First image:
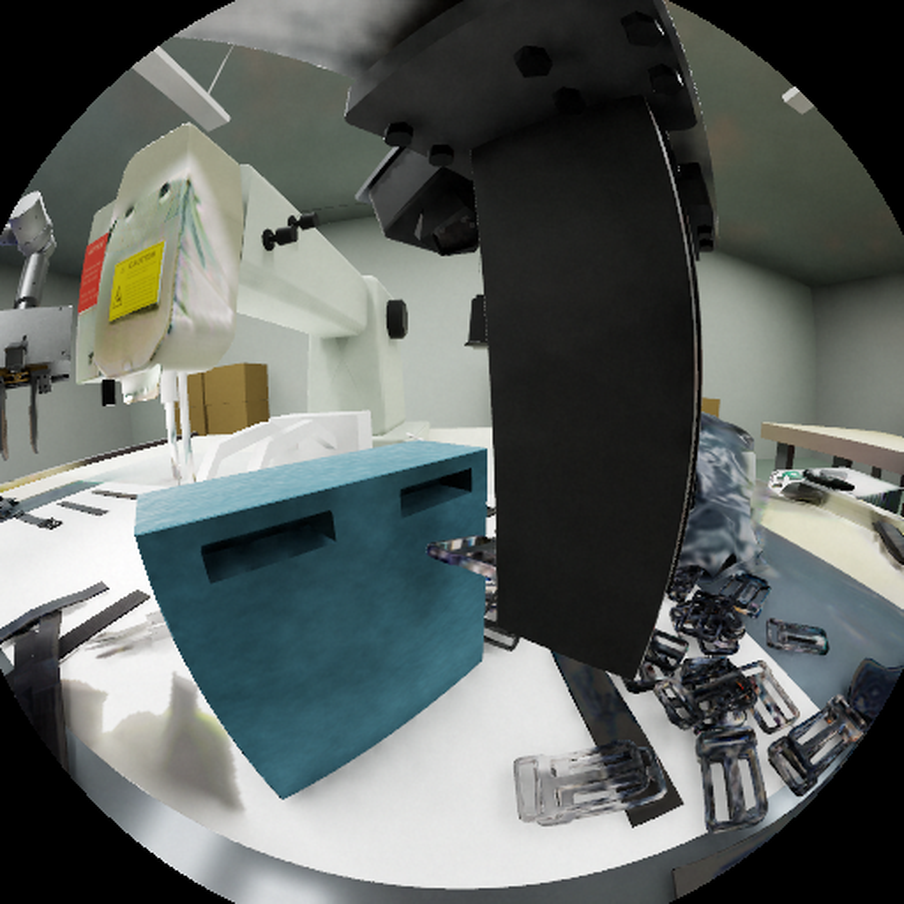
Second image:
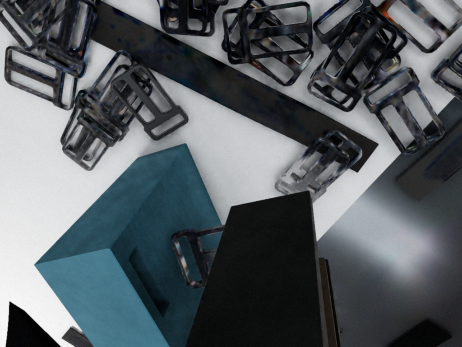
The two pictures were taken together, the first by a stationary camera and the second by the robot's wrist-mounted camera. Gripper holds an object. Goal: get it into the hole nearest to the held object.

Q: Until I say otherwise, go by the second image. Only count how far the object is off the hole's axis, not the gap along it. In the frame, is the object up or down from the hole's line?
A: It's up from the line in the frame.
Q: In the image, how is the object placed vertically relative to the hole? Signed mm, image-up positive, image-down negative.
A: +5 mm
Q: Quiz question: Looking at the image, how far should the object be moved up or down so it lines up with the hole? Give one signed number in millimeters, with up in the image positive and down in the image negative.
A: -5 mm
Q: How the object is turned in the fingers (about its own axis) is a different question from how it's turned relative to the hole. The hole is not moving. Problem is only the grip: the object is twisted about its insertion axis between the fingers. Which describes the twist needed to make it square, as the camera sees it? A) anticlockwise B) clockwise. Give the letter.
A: A
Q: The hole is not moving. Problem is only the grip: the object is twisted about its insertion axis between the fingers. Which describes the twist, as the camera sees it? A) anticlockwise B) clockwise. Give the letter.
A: B
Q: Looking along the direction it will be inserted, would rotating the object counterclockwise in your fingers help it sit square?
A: Yes
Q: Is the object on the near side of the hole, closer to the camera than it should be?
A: No
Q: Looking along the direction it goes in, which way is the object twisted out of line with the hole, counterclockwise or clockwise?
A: It's twisted 13.9° clockwise out of line.
